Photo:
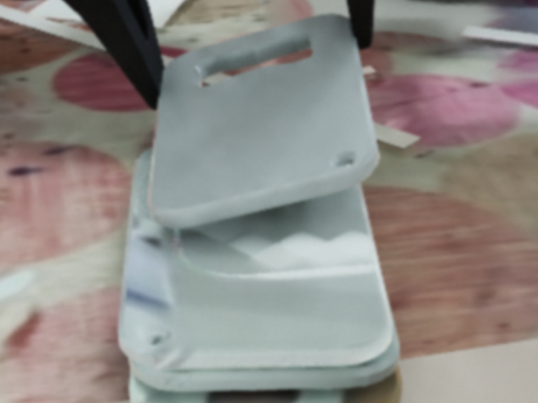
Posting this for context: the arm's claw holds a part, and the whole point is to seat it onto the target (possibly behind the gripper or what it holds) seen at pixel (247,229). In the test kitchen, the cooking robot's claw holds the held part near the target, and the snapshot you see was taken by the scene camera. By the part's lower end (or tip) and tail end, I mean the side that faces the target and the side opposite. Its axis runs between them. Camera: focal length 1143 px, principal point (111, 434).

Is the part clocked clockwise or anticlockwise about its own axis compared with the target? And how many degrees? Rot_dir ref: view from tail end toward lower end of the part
clockwise, 2°

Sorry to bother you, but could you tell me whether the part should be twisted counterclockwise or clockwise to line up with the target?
Counterclockwise

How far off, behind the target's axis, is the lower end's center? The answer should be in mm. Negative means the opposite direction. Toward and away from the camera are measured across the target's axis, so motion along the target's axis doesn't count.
30

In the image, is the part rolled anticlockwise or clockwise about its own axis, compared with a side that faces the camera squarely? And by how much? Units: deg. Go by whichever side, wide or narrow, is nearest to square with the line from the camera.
clockwise, 5°

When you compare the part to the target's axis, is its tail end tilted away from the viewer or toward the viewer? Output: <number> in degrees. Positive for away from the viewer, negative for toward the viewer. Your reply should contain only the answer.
-2

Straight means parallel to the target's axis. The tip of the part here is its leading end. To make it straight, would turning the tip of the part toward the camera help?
Yes

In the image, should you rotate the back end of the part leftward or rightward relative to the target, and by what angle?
Rightward, 14°

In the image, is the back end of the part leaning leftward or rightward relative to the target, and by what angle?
Leftward, 14°

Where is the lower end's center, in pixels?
(260, 121)

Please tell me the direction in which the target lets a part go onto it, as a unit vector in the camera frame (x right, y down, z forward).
[0.07, 0.76, 0.64]

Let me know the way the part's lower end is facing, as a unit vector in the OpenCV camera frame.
[0.31, 0.72, 0.62]

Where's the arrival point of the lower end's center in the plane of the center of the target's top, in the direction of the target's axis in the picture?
(259, 159)
